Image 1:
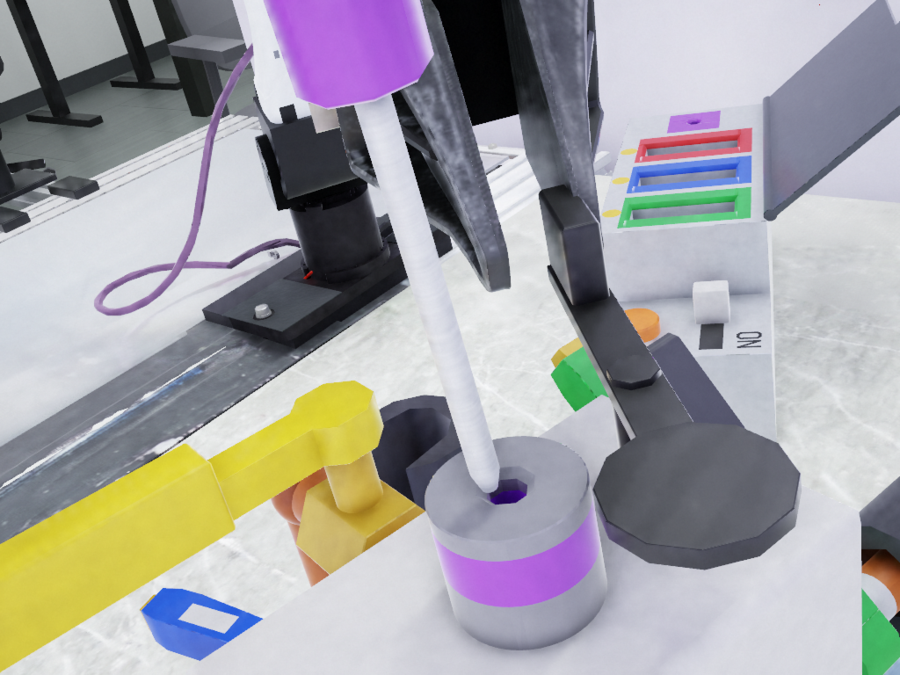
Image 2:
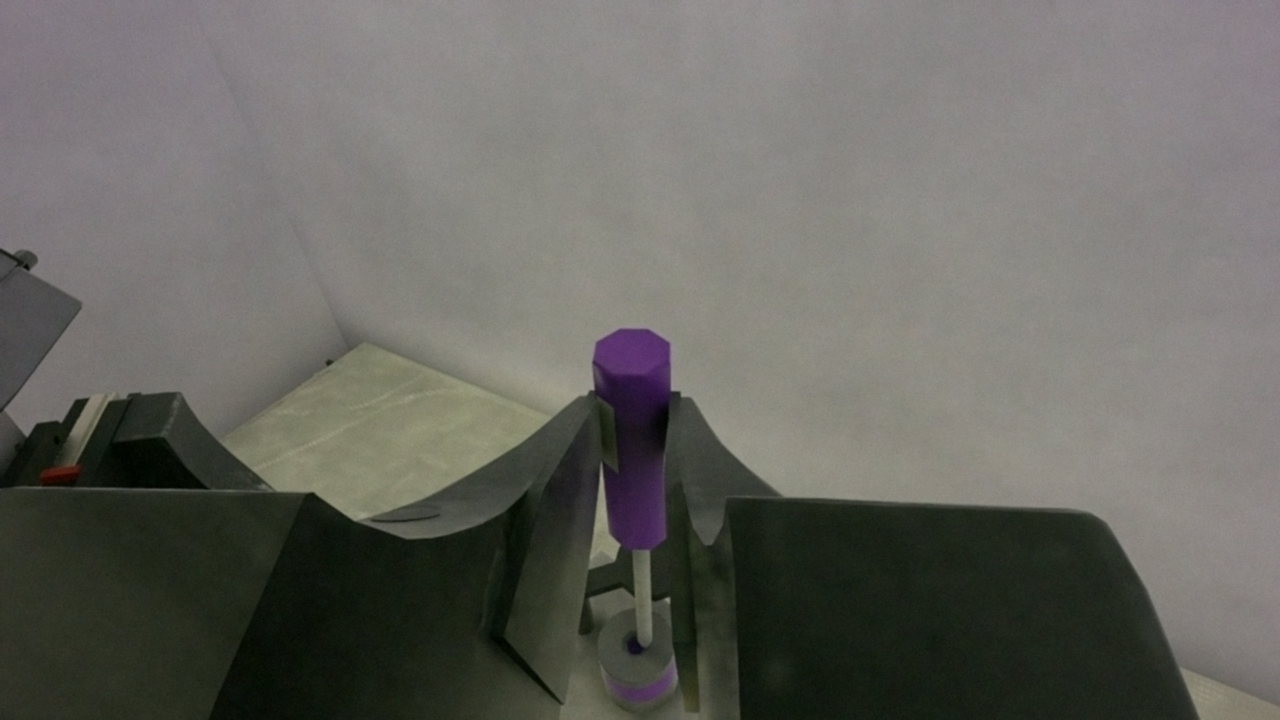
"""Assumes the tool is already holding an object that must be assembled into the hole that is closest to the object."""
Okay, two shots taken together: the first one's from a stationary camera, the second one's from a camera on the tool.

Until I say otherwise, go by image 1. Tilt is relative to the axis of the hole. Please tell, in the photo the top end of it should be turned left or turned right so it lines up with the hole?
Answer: right
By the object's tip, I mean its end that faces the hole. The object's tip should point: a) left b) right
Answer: a
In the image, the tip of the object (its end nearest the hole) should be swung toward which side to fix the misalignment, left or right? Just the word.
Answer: left
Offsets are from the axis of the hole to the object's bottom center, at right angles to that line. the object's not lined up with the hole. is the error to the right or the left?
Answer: to the left
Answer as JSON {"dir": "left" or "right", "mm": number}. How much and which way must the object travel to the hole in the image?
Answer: {"dir": "right", "mm": 2.6}
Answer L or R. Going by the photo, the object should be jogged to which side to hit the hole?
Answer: R
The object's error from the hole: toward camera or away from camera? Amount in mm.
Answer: Toward camera, 3.0 mm.
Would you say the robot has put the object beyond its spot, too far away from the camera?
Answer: No
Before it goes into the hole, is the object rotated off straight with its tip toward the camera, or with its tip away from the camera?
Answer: It's rotated with its tip away from the camera.
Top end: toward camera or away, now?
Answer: toward
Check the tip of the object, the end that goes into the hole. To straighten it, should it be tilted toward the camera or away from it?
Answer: Toward the camera
